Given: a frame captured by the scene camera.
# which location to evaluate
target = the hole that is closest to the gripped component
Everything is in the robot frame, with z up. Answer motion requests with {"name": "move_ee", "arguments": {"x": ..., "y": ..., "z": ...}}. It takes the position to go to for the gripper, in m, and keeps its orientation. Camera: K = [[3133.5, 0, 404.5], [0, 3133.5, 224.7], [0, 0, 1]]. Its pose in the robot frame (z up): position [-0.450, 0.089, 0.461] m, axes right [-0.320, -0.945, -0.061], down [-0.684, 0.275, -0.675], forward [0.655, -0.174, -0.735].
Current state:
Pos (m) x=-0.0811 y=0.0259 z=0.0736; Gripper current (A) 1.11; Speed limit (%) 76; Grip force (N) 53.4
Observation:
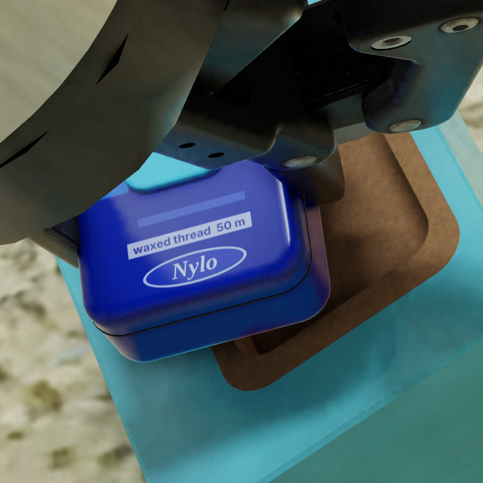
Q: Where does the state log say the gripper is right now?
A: x=-0.0811 y=0.0259 z=0.0736

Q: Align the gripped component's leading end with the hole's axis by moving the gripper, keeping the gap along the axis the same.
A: {"name": "move_ee", "arguments": {"x": -0.0786, "y": 0.0164, "z": 0.0779}}

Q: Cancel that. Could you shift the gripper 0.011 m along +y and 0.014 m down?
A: {"name": "move_ee", "arguments": {"x": -0.0811, "y": 0.0369, "z": 0.0596}}
